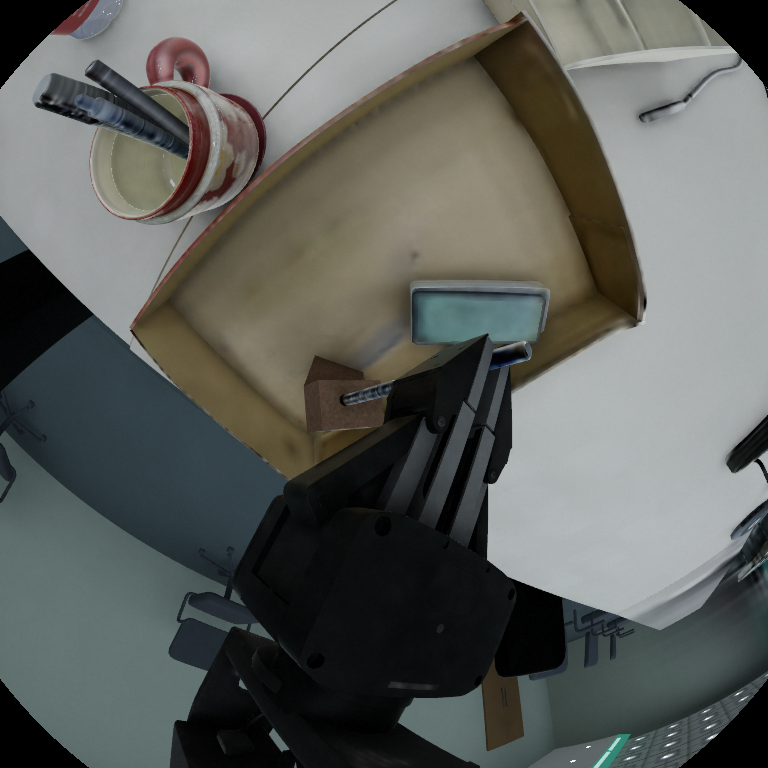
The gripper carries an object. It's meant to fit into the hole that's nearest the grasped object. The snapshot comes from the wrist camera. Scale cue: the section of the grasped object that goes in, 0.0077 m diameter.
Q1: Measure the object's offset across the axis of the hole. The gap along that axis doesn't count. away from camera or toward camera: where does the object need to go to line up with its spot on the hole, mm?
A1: away from camera, 2 mm
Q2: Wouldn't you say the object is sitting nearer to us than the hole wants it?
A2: Yes
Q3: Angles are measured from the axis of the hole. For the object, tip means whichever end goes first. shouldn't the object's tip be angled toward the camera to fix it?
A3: no
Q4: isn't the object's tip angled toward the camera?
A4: yes
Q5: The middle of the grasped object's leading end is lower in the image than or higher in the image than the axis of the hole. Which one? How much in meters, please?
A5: 0.000 m
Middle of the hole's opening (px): [344, 400]
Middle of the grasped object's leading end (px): [347, 400]
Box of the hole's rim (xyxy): [339, 393, 350, 406]
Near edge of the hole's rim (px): [339, 401]
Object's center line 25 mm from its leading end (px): [368, 394]
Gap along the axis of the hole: 0.006 m
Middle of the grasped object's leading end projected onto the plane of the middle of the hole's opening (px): [343, 401]
